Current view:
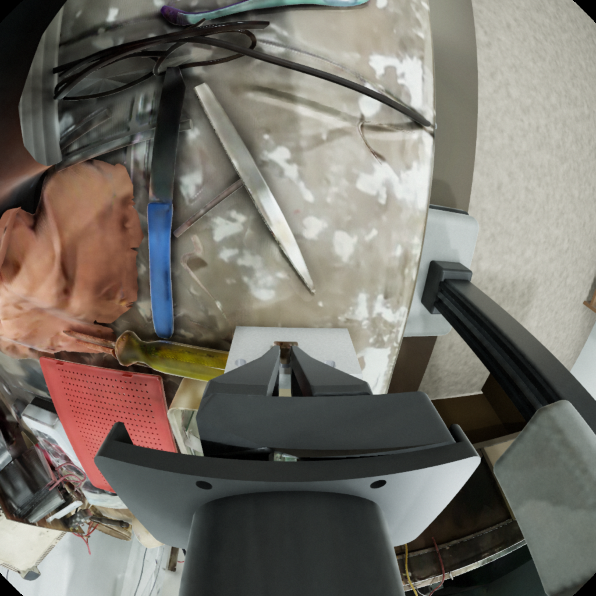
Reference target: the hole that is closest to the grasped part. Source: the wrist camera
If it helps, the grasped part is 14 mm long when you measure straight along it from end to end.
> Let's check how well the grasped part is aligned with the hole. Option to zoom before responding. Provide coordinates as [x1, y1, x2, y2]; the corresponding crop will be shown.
[230, 310, 330, 410]
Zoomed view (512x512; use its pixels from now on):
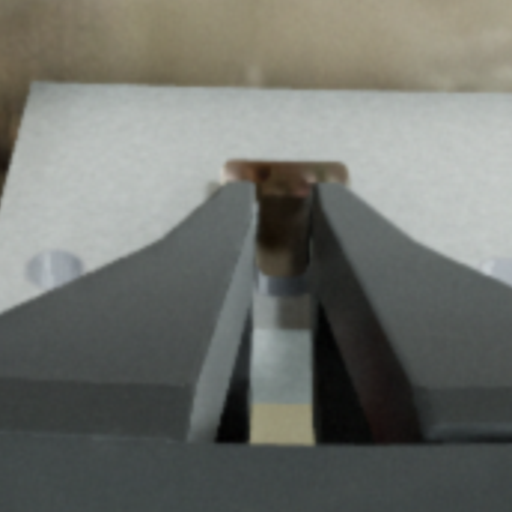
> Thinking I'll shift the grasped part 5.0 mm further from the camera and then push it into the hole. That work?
No. Swing the grasped part's tail end 8.2° further from the camera, pivoting on its leading end. Then make that move, and guide it straight in.
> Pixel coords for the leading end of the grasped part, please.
(282, 262)
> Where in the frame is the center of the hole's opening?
(283, 276)
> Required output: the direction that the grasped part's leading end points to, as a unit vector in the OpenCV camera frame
[-0.06, 0.81, 0.58]
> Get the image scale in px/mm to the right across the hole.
8.4
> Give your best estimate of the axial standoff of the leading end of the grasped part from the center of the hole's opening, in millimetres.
6.4
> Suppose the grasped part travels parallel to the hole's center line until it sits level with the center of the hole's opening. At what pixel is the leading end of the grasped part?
(281, 304)
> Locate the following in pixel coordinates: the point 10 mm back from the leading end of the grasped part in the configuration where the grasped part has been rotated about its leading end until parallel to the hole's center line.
(284, 192)
